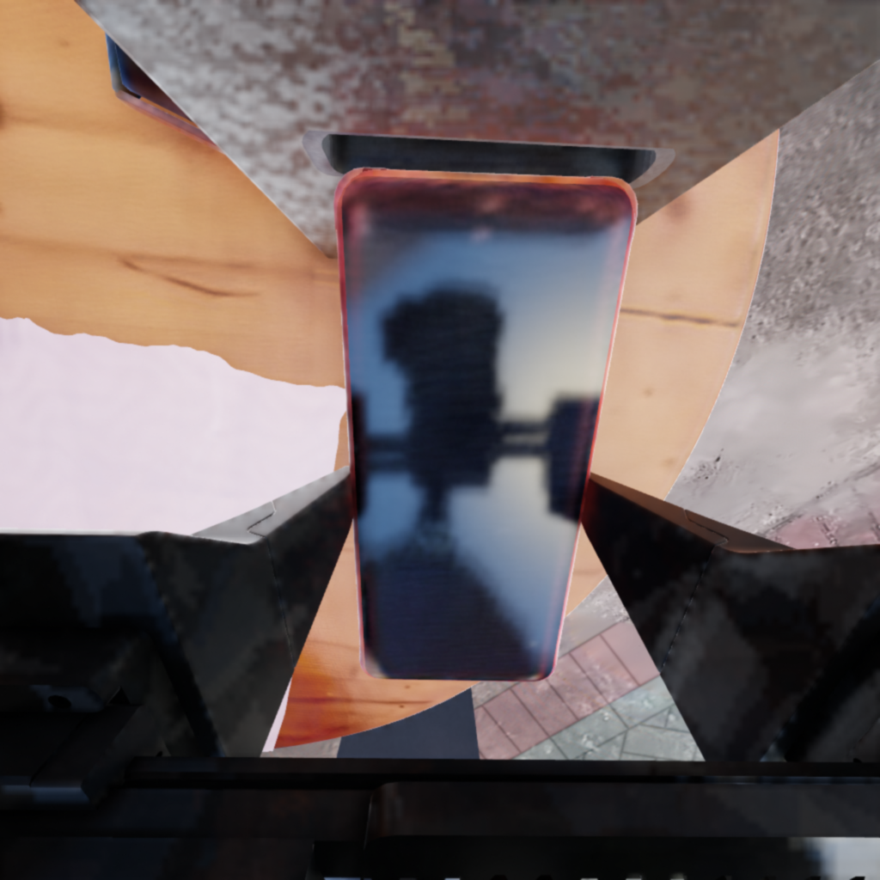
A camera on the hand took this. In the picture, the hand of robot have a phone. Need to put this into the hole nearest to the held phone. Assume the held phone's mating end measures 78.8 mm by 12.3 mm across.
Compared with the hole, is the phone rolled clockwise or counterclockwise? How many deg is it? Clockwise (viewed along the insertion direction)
1.0° counterclockwise
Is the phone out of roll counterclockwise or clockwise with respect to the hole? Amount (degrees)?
1.0° counterclockwise
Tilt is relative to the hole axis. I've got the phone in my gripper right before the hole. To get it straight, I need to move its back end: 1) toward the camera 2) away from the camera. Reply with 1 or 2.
1
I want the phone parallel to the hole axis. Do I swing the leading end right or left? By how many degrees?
0.7° left
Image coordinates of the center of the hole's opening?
(488, 163)
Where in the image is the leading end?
(487, 177)
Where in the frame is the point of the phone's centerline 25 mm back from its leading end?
(480, 283)
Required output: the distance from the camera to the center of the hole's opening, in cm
10.9 cm
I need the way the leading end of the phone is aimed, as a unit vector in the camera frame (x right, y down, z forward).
[0.03, -0.96, -0.29]
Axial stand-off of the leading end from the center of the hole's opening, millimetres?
3.0 mm
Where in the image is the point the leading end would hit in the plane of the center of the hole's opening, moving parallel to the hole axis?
(488, 164)
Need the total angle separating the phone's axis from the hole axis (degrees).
3.4
